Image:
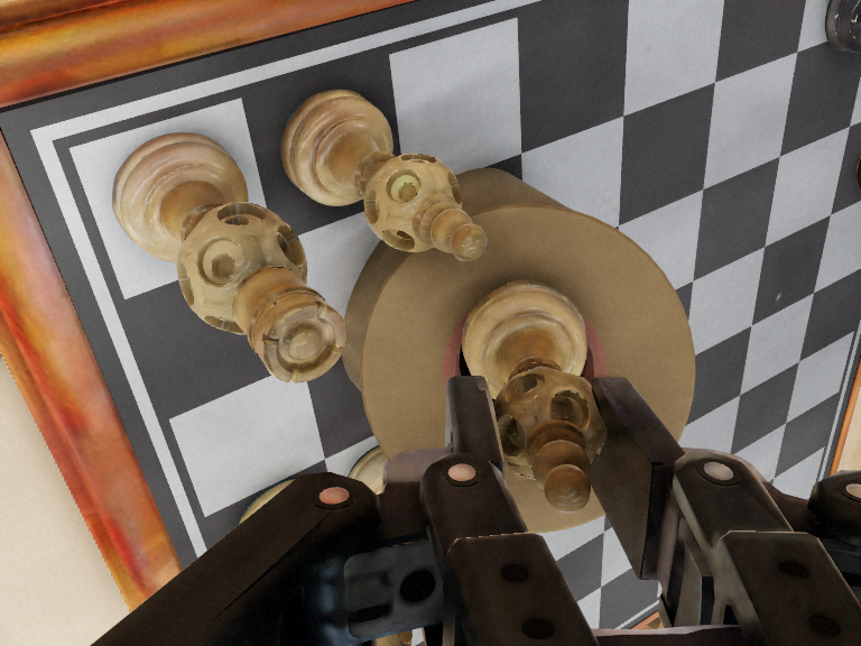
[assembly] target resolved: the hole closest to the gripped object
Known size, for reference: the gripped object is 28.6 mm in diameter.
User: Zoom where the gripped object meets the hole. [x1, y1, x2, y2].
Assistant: [270, 120, 660, 510]
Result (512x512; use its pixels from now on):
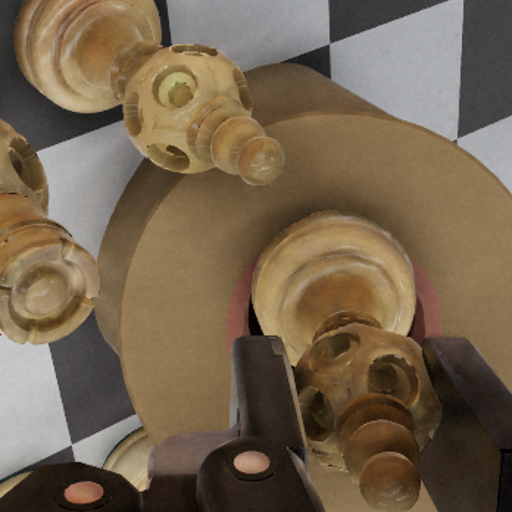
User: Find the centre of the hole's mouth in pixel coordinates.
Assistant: (334, 331)
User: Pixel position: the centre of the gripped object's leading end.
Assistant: (332, 286)
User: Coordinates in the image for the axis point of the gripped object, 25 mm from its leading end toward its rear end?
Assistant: (350, 345)
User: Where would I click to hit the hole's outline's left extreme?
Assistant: (242, 330)
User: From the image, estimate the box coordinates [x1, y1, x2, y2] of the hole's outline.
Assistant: [243, 240, 424, 420]
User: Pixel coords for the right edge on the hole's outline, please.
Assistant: (427, 332)
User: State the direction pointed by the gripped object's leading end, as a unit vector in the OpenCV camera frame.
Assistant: [-0.01, -0.35, 0.94]
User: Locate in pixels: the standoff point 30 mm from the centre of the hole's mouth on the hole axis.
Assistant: (338, 364)
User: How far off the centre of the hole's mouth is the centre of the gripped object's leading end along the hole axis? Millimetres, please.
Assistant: Can't tell exactly from nearly end-on: roughly 0 to 21 mm. A look from the side would help.
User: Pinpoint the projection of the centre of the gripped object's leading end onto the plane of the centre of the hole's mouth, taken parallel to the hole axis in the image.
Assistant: (331, 282)
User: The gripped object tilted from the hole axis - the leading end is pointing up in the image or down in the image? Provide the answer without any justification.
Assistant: up
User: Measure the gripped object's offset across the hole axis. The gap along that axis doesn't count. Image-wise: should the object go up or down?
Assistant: Down
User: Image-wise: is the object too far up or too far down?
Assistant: Too far up
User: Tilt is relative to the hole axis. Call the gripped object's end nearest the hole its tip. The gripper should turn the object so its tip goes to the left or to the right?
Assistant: So the tip goes to the right.
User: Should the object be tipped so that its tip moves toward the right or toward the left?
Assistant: Its tip should move toward the right.
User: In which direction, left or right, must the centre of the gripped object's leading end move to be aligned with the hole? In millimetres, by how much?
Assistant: 1 mm right
